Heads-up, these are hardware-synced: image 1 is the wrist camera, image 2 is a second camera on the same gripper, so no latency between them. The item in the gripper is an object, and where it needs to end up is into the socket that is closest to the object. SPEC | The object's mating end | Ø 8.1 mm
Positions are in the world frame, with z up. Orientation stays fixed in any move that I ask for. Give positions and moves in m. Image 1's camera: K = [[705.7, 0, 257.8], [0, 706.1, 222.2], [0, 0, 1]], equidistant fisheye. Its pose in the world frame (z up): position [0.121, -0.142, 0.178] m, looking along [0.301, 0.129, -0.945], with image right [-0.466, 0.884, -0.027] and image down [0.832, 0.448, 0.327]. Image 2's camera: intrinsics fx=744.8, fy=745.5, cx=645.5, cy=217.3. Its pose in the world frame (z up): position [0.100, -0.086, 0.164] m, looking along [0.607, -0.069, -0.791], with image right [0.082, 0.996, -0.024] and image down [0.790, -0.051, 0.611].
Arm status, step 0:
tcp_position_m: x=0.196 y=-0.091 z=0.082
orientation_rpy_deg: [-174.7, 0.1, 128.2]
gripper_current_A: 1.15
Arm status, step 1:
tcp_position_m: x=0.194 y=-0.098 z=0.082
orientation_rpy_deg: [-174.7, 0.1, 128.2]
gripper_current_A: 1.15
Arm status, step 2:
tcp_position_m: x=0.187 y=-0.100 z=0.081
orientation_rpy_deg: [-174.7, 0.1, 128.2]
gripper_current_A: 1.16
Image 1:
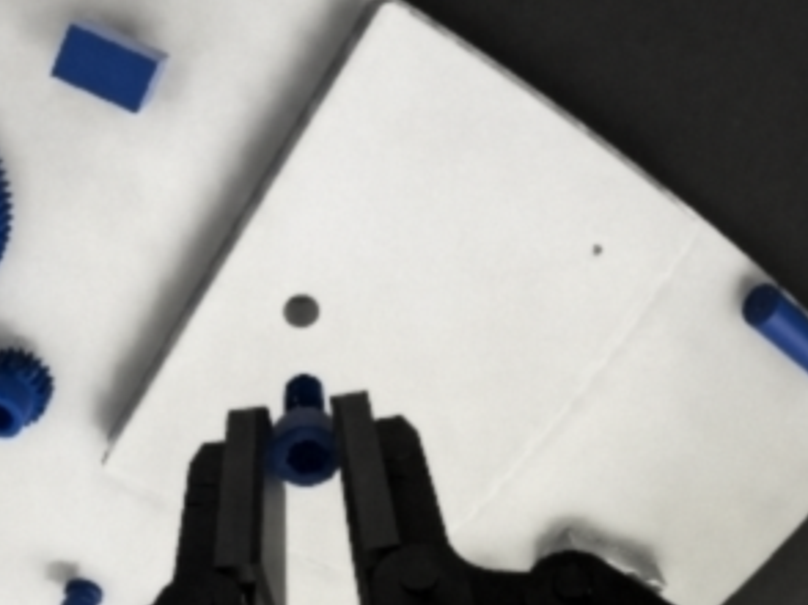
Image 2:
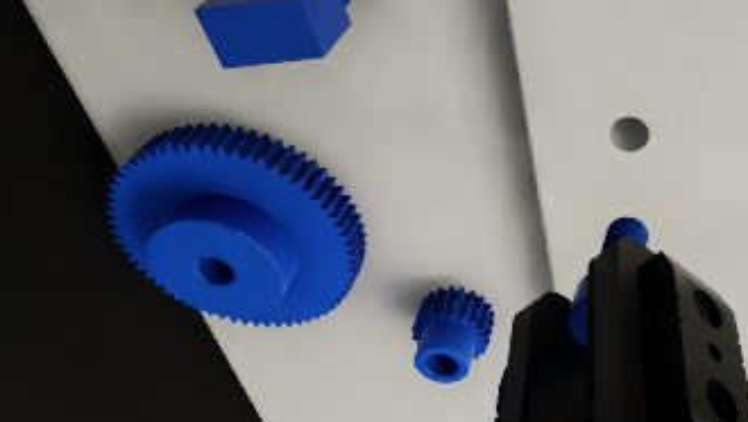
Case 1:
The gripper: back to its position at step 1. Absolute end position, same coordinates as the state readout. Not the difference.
x=0.194 y=-0.098 z=0.082

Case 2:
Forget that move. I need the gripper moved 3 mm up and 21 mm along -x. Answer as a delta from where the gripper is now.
x=-0.021 y=0.000 z=0.003
